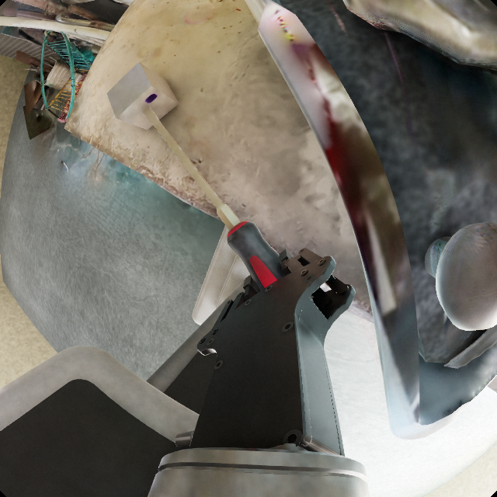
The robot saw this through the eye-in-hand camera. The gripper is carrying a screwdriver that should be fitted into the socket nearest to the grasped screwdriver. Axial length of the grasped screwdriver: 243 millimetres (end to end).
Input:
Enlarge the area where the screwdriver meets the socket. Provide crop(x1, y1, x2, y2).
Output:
crop(90, 50, 190, 150)
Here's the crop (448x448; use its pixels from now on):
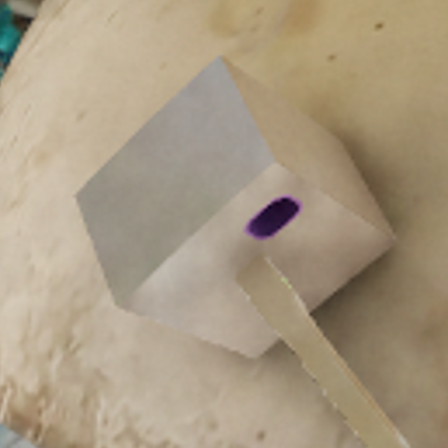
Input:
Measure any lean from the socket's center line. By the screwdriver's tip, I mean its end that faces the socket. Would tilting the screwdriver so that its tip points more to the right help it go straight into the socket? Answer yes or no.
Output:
yes
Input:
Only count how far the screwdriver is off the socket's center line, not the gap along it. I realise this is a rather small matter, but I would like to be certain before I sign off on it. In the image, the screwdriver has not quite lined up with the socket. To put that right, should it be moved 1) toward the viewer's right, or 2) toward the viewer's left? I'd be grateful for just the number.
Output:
1
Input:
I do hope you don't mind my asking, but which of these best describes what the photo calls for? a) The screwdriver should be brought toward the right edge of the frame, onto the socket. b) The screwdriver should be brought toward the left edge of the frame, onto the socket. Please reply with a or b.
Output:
a
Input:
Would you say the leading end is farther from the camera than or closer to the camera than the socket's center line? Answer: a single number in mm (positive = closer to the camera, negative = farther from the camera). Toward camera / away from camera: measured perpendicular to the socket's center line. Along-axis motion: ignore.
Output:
-5
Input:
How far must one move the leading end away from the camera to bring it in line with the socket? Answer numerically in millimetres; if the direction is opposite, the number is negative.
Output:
-5
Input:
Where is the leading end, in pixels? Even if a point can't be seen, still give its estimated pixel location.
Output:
[248, 265]
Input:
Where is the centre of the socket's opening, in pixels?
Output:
[273, 217]
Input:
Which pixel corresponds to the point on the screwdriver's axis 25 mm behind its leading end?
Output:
[303, 337]
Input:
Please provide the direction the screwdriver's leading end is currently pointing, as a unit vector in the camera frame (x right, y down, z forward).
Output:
[-0.61, -0.80, -0.01]
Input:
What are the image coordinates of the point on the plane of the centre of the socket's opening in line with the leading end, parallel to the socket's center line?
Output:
[241, 251]
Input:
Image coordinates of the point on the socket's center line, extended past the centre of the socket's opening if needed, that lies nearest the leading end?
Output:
[280, 232]
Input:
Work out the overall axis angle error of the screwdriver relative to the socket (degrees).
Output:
9
